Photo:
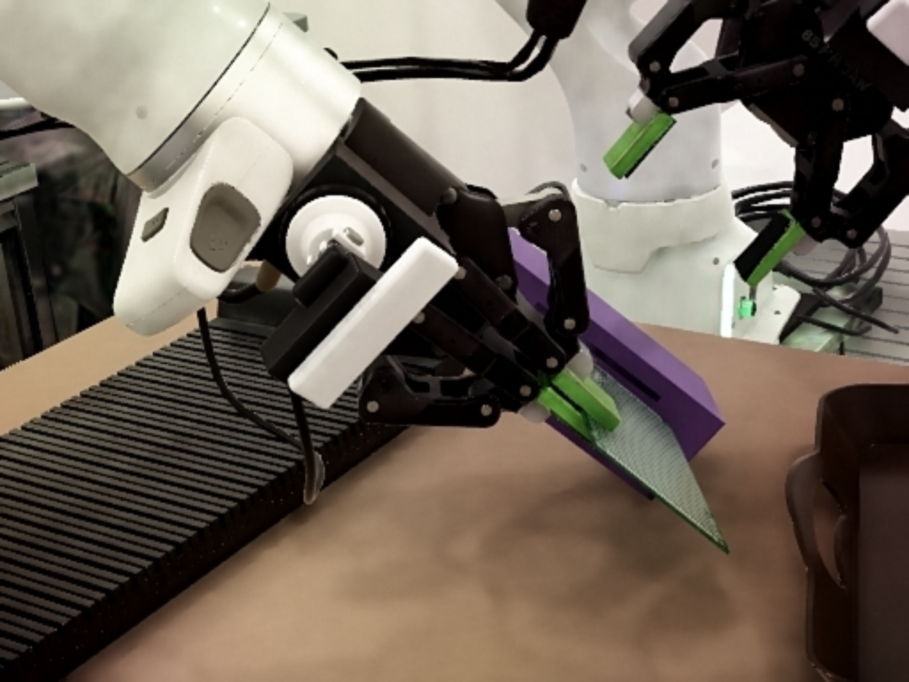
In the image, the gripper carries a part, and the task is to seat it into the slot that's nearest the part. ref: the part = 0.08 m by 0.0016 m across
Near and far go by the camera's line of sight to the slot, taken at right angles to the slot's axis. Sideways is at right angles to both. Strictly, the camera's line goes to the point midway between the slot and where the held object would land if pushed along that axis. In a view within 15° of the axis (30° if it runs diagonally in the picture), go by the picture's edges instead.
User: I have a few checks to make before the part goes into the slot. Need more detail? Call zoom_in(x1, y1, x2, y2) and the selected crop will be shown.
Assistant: zoom_in(490, 250, 780, 540)
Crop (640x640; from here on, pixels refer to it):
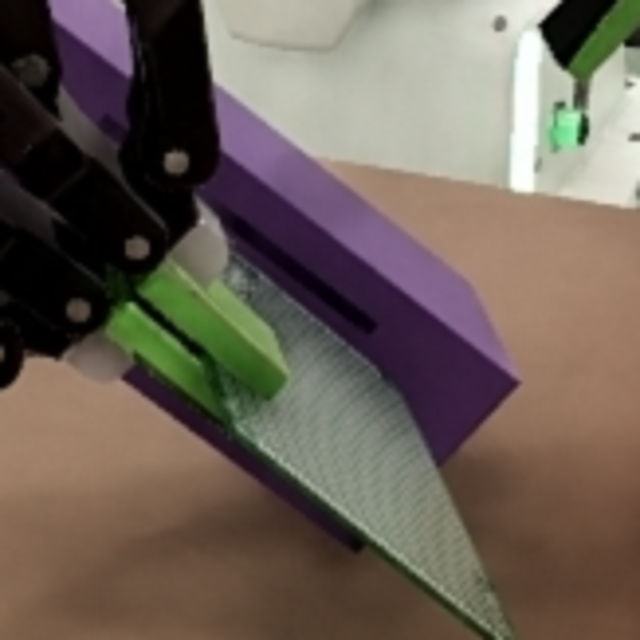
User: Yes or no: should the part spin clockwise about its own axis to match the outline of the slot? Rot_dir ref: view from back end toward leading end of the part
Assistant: no
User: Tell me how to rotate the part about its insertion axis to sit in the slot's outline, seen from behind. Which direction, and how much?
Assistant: Counterclockwise, 2 degrees
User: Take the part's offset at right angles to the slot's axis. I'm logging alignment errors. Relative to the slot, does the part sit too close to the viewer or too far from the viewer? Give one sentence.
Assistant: It sits too far from the viewer.
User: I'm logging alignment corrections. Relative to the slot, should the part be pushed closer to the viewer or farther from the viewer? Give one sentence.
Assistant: It should be pushed closer to the viewer.
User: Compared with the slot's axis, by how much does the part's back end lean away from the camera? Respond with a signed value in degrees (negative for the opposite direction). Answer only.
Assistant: 2
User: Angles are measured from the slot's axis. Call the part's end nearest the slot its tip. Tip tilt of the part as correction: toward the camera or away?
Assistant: As correction, the tip should be tilted 2° away from the camera.
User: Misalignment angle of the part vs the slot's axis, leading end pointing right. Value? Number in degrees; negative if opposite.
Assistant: -1
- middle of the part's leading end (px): (267, 282)
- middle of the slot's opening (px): (239, 226)
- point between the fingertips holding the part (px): (264, 388)
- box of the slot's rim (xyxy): [94, 113, 379, 336]
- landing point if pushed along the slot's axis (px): (250, 236)
